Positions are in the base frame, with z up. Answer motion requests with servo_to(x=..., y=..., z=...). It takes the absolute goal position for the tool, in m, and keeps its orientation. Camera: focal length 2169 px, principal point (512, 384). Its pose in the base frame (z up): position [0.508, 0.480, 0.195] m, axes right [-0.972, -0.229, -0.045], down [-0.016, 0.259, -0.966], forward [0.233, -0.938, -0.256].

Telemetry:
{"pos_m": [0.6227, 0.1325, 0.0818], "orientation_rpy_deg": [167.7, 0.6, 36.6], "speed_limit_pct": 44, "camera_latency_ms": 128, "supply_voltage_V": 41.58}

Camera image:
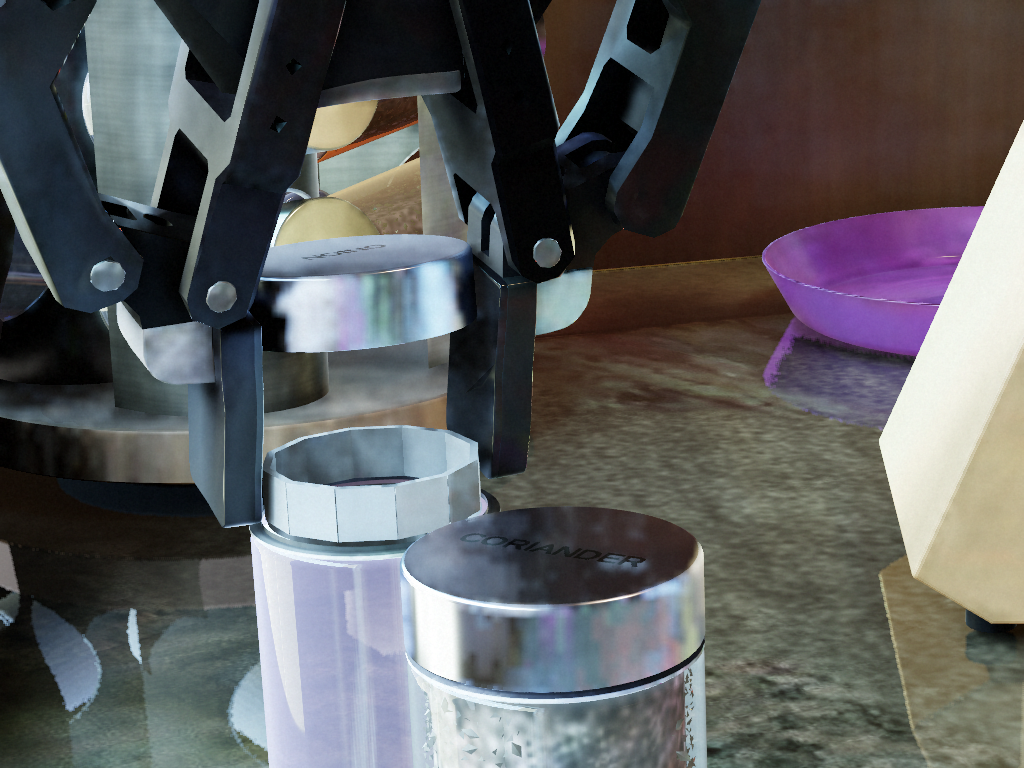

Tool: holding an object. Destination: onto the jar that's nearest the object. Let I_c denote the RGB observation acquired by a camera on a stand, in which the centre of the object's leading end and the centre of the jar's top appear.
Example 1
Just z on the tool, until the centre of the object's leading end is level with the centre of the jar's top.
servo_to(x=0.6227, y=0.1325, z=0.0611)

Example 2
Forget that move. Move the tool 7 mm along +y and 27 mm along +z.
servo_to(x=0.6227, y=0.1395, z=0.1088)
